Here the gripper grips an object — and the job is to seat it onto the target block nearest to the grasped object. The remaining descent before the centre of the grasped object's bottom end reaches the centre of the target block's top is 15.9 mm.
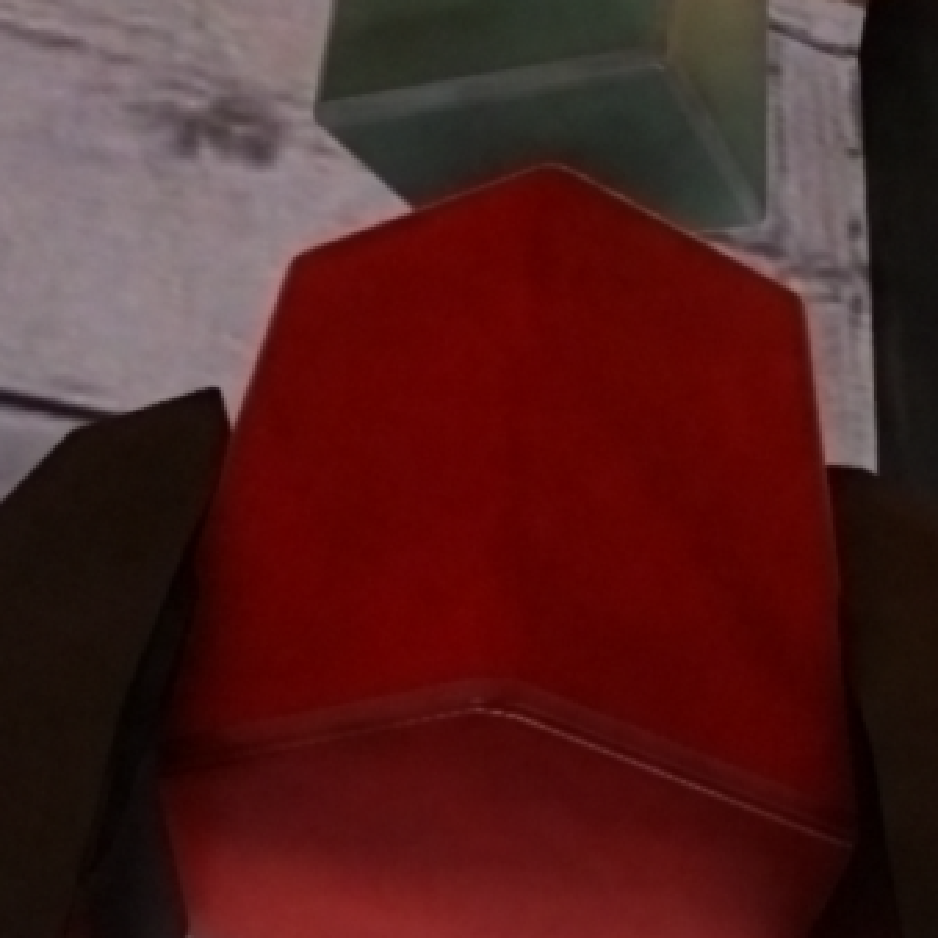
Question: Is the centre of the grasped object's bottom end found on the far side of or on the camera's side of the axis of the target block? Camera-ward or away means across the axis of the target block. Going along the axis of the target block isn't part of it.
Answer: Far side

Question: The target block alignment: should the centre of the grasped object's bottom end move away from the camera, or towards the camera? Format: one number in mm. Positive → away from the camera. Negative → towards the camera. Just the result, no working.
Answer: -2

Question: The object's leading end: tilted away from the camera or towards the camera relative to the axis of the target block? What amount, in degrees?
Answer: Away, 24°
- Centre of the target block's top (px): (550, 181)
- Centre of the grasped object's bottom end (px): (537, 371)
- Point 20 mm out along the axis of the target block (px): (537, 416)
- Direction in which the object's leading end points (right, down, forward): [0.08, -0.65, 0.76]
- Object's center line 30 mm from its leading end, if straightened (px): (515, 790)
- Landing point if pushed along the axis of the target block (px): (547, 191)
